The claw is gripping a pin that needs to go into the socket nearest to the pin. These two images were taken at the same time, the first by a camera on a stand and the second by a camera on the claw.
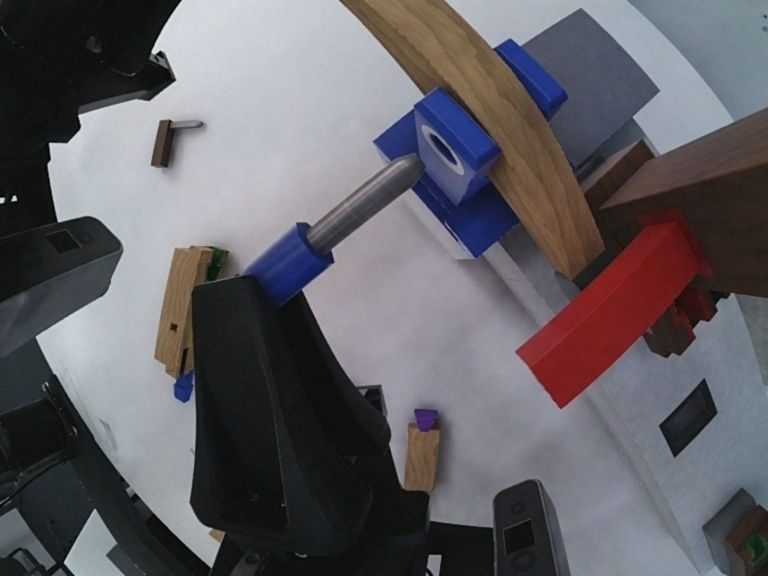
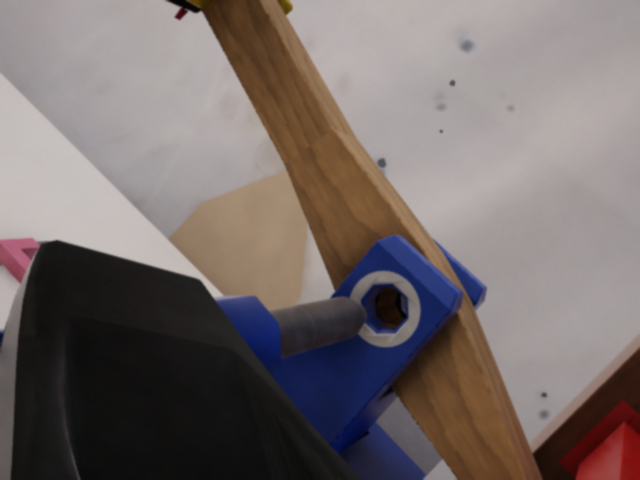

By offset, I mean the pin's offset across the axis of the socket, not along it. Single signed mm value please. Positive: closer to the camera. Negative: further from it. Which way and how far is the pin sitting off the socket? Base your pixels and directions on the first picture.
-3.5
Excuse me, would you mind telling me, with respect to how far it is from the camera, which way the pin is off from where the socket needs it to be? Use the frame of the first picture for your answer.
Too far from the camera
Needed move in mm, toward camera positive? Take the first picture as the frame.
3.5 mm
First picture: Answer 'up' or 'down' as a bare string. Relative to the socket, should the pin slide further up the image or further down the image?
down
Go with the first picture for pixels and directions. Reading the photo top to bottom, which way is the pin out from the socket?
Toward the top
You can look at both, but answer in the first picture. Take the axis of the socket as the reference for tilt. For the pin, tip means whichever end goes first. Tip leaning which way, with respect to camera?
Toward the camera.
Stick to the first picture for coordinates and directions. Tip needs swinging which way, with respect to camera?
Away from the camera.
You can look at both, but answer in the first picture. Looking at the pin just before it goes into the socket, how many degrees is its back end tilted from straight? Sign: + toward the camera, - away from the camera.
-7°
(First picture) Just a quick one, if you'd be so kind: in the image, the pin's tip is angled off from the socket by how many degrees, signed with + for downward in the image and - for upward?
+3°
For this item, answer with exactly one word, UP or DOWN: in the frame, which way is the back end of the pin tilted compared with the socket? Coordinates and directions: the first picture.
UP
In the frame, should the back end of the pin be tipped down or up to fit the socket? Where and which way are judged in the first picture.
down
